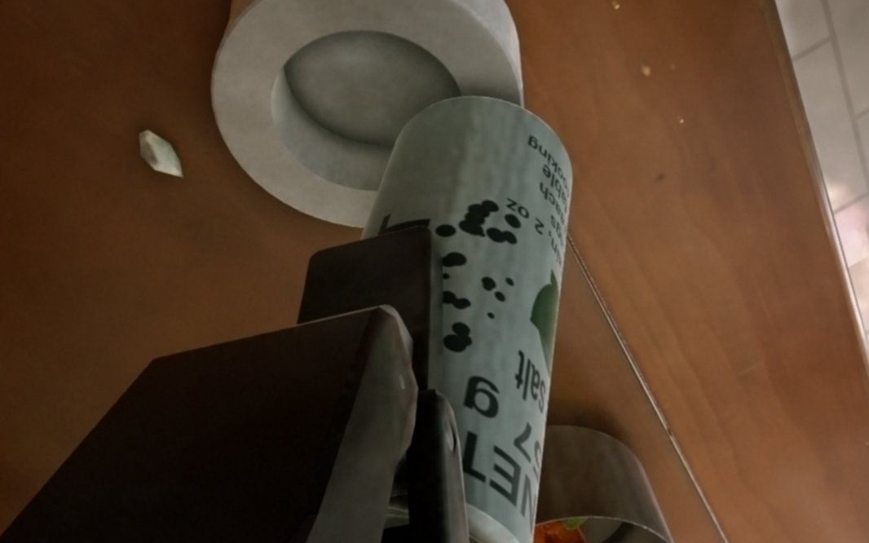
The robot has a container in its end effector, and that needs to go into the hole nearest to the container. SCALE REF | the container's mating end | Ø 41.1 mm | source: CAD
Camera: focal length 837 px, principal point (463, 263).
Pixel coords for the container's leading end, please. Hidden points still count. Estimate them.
(481, 170)
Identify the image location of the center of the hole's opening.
(368, 117)
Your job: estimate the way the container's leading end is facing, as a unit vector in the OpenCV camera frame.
[0.16, -0.69, 0.71]
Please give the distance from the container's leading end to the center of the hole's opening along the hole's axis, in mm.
4.6 mm
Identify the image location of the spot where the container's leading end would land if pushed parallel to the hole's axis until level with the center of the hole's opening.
(481, 158)
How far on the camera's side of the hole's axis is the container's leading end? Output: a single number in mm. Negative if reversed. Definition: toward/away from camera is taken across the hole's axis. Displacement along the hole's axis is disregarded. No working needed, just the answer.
-9.6
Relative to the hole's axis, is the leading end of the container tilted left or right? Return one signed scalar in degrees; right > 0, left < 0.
9.3
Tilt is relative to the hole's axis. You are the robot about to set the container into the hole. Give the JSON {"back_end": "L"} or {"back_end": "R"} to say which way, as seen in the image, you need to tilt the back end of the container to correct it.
{"back_end": "R"}
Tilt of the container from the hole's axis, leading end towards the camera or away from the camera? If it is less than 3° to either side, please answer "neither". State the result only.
neither
